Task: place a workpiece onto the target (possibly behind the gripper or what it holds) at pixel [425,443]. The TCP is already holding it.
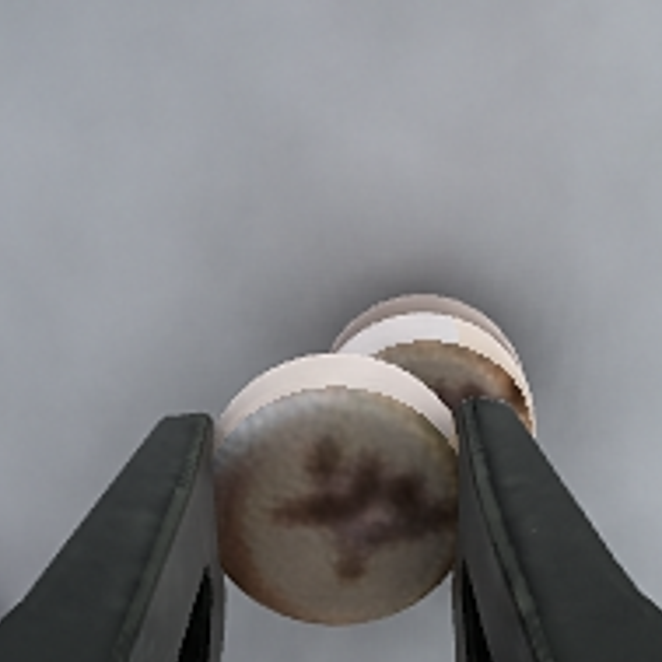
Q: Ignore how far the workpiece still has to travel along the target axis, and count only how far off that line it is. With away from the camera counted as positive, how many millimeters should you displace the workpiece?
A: 5.4 mm
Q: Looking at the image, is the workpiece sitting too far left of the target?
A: Yes
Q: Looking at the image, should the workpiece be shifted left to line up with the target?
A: No
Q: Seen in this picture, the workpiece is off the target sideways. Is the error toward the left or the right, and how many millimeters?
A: Toward the left, 9.8 mm
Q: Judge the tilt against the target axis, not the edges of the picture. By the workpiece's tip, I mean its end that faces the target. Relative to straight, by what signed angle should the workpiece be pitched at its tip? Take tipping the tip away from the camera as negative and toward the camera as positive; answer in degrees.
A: +3.1°
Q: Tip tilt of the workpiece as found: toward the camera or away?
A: As found, the tip is tilted 3.1° away from the camera.
